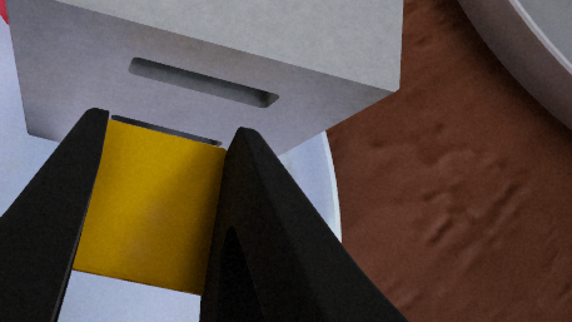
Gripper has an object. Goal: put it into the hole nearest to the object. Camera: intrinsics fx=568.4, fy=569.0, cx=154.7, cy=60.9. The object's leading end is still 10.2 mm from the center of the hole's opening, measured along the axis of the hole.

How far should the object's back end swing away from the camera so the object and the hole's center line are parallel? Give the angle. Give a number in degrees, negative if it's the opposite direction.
-4
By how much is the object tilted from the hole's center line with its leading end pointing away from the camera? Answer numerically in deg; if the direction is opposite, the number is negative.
-4
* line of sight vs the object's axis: 78°
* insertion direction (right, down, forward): [0.21, -0.90, 0.38]
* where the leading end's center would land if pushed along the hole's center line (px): (176, 78)
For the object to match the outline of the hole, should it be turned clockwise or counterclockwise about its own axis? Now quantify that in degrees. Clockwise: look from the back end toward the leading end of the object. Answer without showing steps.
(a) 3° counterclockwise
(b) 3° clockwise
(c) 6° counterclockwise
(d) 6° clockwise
c
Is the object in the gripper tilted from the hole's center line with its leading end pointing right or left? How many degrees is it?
1° left
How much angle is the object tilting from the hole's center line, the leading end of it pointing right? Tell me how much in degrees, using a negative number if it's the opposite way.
-1
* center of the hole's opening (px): (202, 83)
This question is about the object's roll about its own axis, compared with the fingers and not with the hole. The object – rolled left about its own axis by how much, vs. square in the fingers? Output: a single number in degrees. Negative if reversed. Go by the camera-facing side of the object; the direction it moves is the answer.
-6
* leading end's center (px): (164, 135)
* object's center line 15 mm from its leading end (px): (145, 229)
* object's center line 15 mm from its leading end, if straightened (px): (144, 228)
